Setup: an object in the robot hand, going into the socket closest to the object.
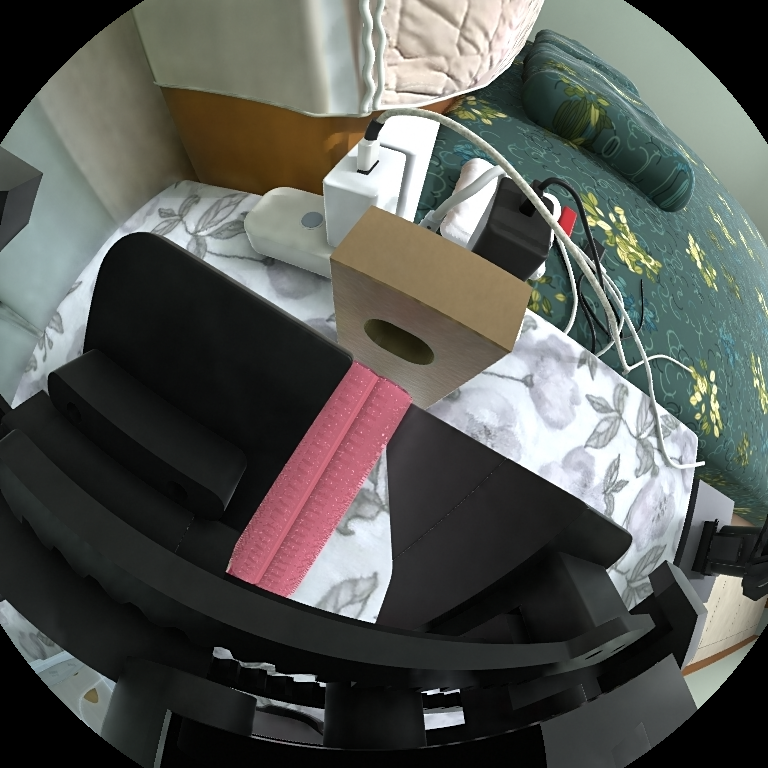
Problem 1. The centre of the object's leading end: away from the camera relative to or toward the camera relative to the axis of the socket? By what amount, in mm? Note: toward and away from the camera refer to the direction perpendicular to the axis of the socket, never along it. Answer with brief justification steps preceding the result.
Leading end at [378, 377], socket at [398, 343]
Gap along the axis ≈ 17.4 mm
Pushed straight in, it lands at [401, 334]
Its miss has a component of 9.1 px toward the camera
Scale that way ≈ 1.08 px/mm
Offset = 9.1 / 1.08 = 8.4 mm
Final answer: Toward, 8.4 mm
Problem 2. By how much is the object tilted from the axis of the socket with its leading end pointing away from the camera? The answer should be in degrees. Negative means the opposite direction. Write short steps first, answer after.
Leading end at [378, 377]
50 mm back along its center line: [303, 504]
If it were straight, that would be at [305, 512]
The difference has a component of 4.8 px away from the camera
At about 0.65 px/mm, that's 4.8 / 0.65 = 7.4 mm
Its back end leans asin(7.4 / 50) = 9° that way, so its leading end points toward the camera
Final answer: -9
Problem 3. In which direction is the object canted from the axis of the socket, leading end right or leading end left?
Right
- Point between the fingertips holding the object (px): [373, 392]
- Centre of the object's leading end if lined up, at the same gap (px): [376, 383]
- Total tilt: 9°
